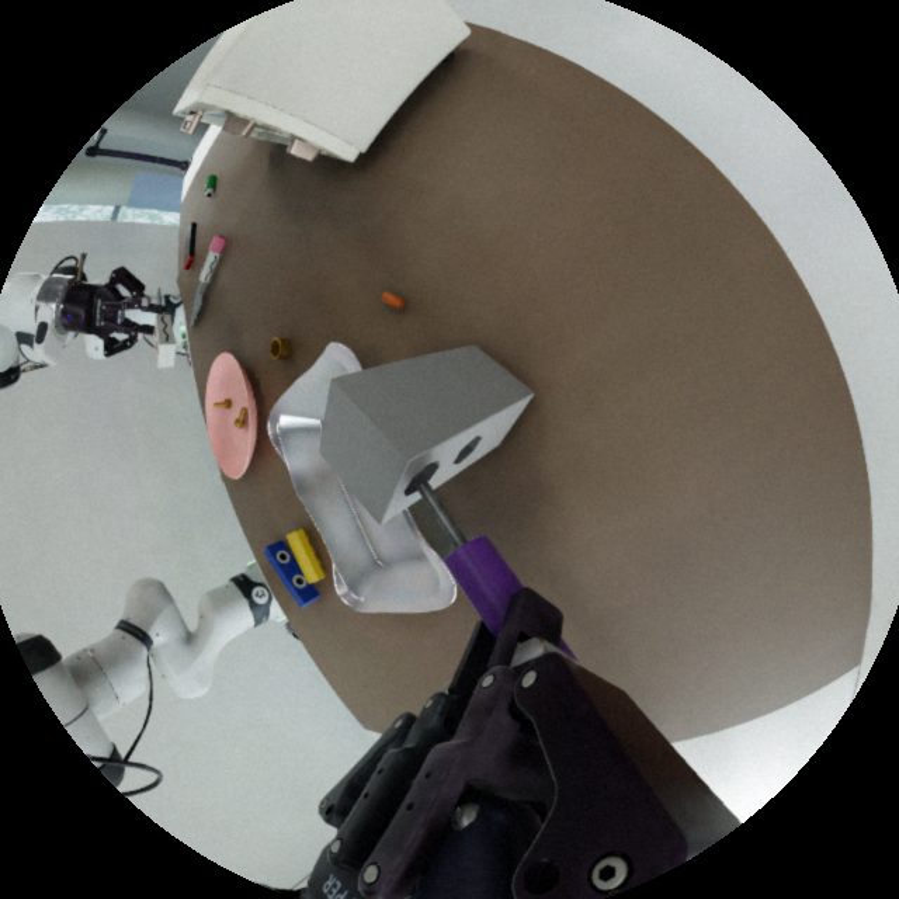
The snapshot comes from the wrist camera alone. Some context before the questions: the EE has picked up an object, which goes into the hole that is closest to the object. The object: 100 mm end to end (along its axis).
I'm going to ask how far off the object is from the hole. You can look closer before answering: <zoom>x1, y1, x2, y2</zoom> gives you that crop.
<zoom>360, 410, 570, 620</zoom>
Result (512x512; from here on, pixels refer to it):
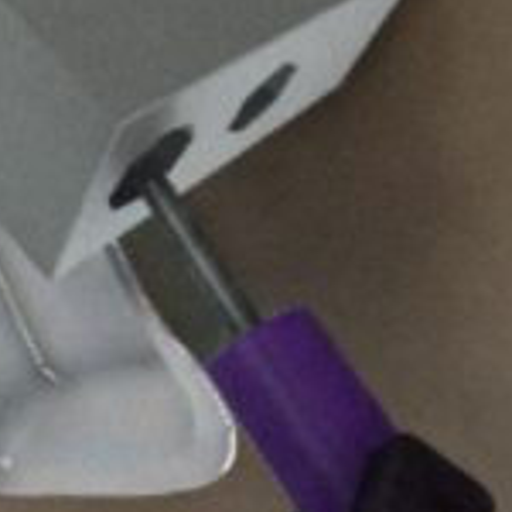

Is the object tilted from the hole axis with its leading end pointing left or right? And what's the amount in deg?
Right, 10 degrees

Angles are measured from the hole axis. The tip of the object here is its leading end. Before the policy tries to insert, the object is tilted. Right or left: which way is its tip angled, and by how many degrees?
Right, 10 degrees

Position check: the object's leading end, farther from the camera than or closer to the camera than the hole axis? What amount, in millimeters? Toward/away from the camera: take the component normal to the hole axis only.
Hard to tell from this view: somewhere between 10.0 mm closer and 1.0 mm farther. A closer look or another angle would help.

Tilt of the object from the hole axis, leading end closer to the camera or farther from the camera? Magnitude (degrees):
Farther, 13 degrees

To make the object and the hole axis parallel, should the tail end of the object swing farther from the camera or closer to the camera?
Farther

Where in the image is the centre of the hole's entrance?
[152, 167]

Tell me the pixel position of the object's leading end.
[151, 182]

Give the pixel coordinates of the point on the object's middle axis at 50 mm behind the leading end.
[303, 409]

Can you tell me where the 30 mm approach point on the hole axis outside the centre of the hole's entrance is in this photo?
[259, 277]

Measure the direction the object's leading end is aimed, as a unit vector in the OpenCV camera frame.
[-0.53, -0.70, 0.49]

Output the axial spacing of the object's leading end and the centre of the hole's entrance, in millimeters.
4.1 mm

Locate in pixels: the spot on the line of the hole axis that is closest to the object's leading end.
[166, 182]

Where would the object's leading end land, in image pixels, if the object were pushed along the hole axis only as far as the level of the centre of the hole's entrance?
[137, 167]
